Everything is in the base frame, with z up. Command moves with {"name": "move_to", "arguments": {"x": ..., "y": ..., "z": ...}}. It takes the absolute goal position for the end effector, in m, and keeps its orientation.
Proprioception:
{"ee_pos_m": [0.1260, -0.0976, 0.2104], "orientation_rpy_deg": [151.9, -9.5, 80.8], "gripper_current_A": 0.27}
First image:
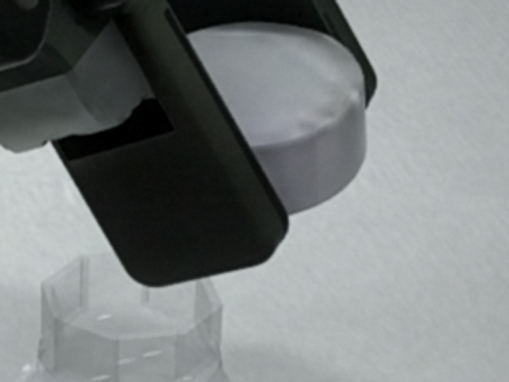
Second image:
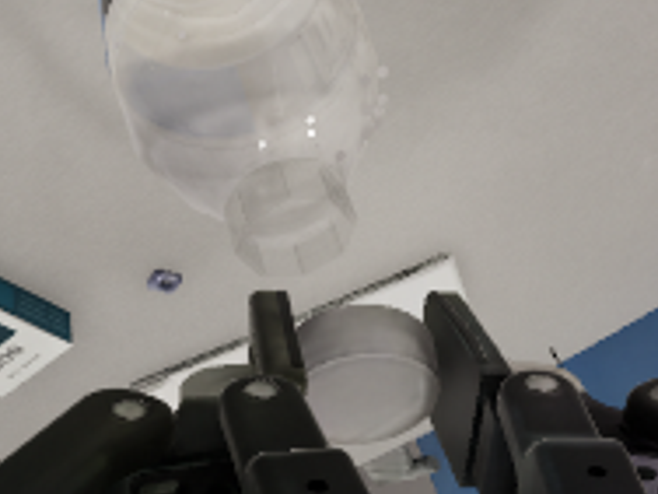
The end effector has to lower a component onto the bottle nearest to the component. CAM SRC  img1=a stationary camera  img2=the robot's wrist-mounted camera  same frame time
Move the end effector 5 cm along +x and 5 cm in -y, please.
{"name": "move_to", "arguments": {"x": 0.1760, "y": -0.1476, "z": 0.2104}}

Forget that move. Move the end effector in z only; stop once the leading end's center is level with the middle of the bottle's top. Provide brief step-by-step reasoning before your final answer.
Now at [0.1260, -0.0976, 0.2104]
Move by [0.0000, 0.0000, -0.0193]
x: 0.1260 + 0.0000 = 0.1260
y: -0.0976 + 0.0000 = -0.0976
z: 0.2104 - 0.0193 = 0.1911
Answer: {"name": "move_to", "arguments": {"x": 0.1260, "y": -0.0976, "z": 0.1911}}
